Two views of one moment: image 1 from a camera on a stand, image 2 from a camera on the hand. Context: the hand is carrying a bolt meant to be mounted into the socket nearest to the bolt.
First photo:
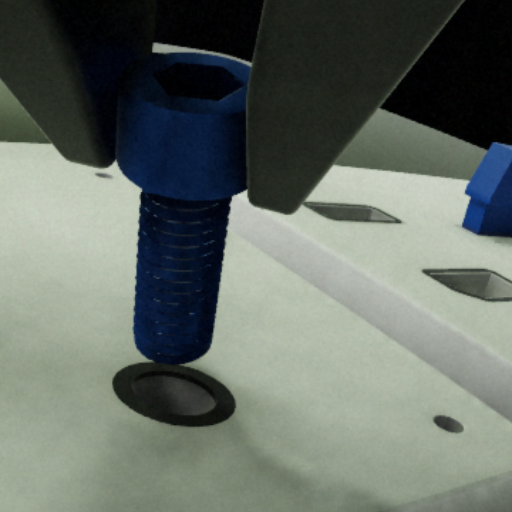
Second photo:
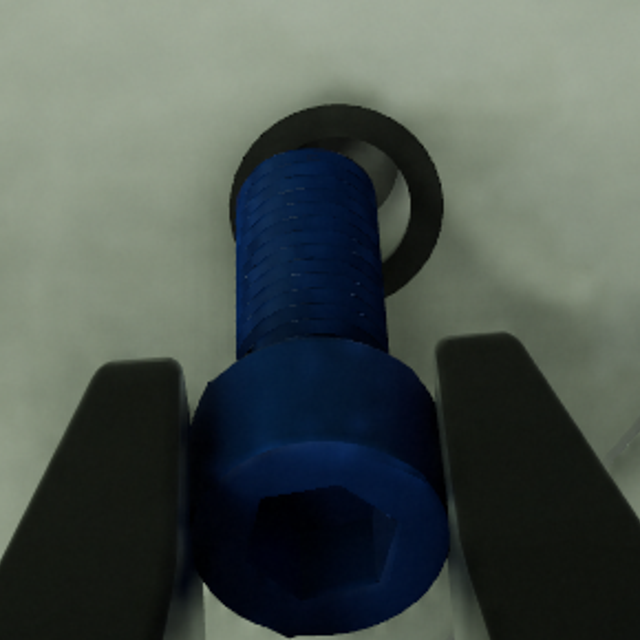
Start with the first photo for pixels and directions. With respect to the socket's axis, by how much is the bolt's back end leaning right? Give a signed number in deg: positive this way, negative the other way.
-5
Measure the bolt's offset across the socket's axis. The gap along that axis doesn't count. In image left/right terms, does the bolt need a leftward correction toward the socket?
No
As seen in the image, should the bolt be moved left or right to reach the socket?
Right
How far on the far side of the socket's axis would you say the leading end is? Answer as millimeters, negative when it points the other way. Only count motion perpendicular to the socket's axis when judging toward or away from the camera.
2.4
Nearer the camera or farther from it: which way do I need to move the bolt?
Nearer the camera.
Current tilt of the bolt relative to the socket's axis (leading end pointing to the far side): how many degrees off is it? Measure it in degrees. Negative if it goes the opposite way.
18
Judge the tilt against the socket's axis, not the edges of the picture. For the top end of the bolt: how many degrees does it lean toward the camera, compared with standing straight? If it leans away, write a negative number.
+18°
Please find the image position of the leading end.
[172, 337]
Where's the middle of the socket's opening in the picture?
[174, 392]
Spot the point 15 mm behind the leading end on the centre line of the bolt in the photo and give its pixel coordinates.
[184, 214]
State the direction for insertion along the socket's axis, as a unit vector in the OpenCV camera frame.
[-0.20, 0.89, 0.40]
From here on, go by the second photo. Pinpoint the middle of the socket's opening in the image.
[336, 208]
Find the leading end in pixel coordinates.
[306, 200]
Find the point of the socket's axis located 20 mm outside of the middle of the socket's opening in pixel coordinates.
[354, 321]
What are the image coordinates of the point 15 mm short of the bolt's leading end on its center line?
[313, 365]
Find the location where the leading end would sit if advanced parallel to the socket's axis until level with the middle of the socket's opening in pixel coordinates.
[303, 176]
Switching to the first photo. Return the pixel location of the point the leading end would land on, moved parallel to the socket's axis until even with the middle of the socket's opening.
[163, 378]
